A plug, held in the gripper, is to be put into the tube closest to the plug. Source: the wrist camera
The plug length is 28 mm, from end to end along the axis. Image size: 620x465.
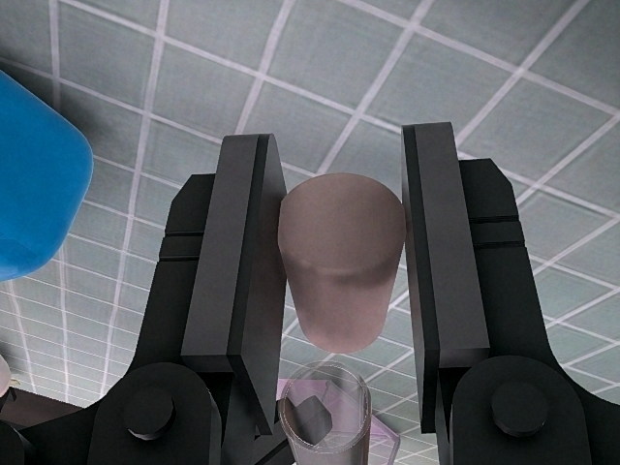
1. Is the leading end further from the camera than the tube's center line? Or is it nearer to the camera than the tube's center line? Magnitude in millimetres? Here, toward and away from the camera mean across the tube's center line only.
8.4 mm further
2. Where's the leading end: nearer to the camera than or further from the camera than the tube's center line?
further
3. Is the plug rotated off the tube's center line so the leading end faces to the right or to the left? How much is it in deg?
1° left
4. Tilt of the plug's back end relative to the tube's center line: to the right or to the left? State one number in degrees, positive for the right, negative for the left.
1
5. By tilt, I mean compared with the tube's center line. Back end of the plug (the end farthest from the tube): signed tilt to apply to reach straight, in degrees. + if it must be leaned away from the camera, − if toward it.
-7°
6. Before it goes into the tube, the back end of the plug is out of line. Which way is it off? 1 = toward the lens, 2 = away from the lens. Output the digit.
2
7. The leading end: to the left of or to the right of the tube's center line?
right
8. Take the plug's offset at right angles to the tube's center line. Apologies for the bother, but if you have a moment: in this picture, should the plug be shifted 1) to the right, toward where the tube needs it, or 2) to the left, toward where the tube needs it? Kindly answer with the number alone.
2
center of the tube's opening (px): (325, 404)
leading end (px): (341, 317)
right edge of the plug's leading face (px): (385, 314)
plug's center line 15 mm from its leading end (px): (341, 268)
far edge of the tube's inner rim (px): (322, 364)
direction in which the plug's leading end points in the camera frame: [0.05, 0.63, 0.78]
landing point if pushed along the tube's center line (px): (343, 363)
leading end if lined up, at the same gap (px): (320, 363)
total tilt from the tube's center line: 7°
